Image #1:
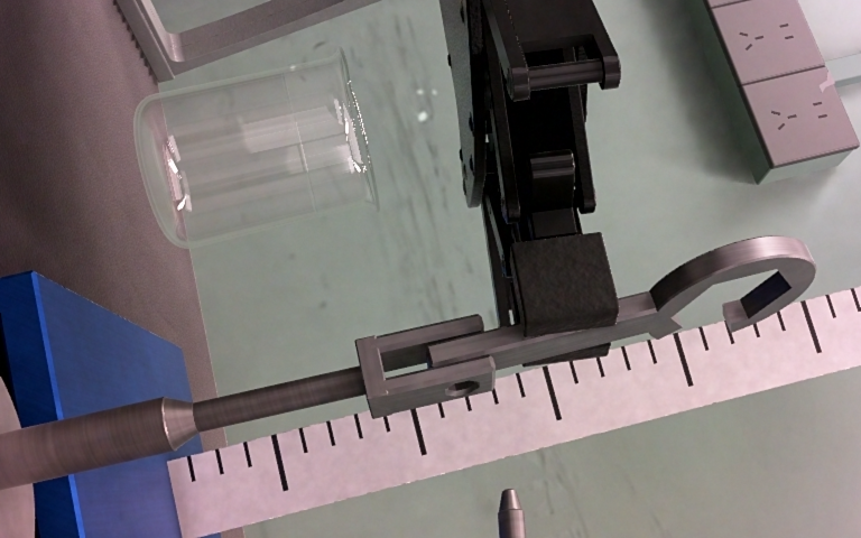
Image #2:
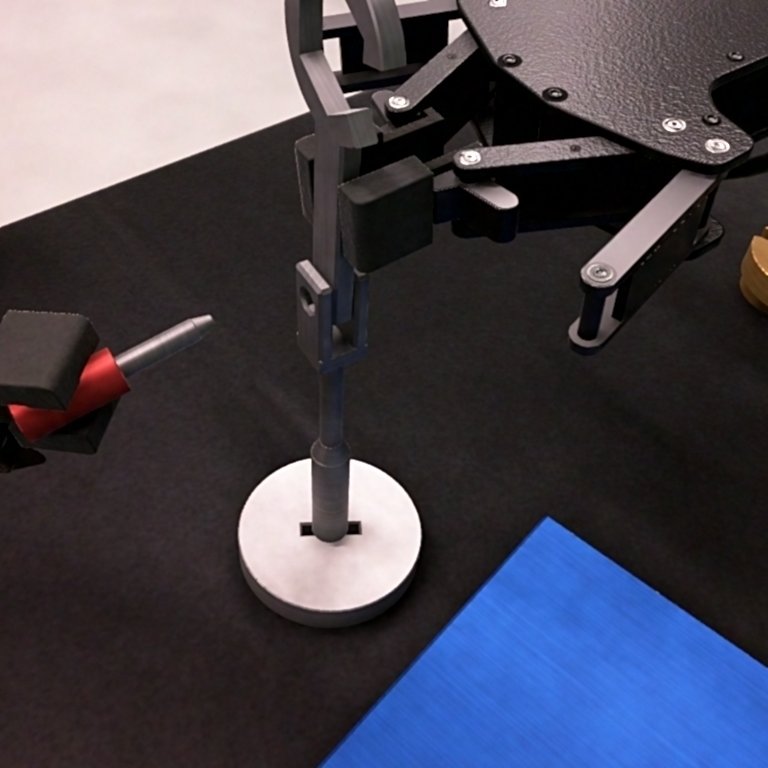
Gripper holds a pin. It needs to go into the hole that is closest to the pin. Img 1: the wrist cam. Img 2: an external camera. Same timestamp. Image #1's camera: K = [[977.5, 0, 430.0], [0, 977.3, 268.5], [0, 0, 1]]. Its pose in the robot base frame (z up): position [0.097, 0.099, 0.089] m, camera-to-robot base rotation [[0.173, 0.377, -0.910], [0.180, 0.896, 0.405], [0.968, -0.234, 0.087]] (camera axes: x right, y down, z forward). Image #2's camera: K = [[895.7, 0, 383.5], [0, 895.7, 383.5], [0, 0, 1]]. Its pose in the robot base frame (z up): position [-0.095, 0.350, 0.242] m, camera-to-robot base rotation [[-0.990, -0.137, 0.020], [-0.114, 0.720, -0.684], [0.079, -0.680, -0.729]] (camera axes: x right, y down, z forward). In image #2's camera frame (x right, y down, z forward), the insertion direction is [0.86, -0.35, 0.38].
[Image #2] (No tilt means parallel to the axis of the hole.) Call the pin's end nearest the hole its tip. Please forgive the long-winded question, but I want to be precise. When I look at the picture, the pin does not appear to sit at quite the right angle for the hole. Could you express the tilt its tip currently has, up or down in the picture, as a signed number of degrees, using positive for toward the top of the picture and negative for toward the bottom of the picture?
+8.3°

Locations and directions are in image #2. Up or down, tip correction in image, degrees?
Down 8.3°

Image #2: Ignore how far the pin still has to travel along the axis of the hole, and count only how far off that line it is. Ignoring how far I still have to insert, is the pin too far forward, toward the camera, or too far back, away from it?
It's too far forward.

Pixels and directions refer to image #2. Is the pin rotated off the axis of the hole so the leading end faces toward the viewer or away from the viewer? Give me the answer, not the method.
Toward
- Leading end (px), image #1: (509, 490)
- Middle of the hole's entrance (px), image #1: (462, 388)
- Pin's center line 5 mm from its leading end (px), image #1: (511, 516)
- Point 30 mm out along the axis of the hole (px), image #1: (500, 534)
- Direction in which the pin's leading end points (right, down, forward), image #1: [-0.04, -0.89, 0.46]
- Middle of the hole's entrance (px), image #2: (307, 301)
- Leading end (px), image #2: (213, 320)
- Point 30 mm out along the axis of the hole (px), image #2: (181, 345)
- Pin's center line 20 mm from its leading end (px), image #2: (126, 364)
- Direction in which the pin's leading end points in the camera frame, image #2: [0.84, -0.48, 0.26]
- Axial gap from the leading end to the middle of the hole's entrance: 22.3 mm
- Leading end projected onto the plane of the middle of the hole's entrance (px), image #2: (306, 287)
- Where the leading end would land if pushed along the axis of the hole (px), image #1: (480, 383)
